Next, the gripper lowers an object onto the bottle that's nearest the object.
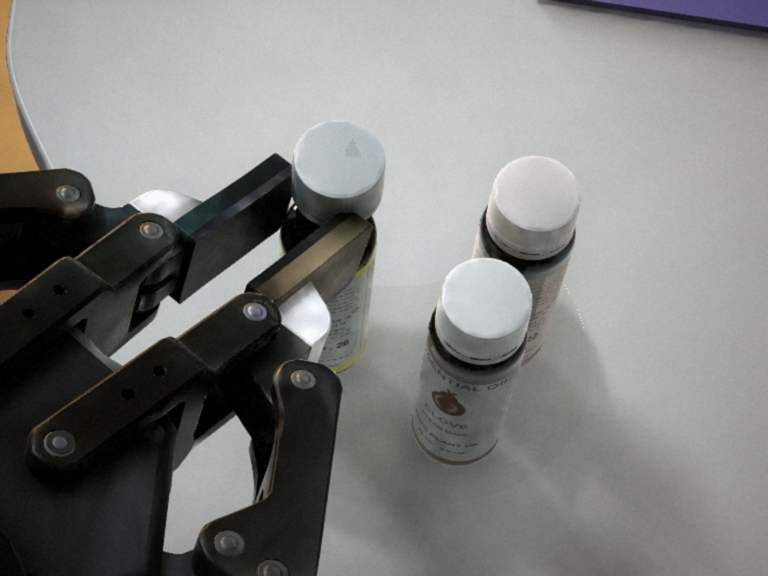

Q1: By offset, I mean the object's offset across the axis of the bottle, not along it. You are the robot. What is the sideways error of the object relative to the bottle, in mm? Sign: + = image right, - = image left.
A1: +1.3 mm
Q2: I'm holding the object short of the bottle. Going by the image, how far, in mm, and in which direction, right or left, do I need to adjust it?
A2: 1.3 mm, left
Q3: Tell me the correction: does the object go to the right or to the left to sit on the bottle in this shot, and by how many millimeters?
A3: To the left, 1.3 millimeters
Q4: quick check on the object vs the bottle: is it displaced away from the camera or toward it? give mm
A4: away from the camera, 1.7 mm
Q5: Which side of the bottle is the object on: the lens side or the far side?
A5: the far side
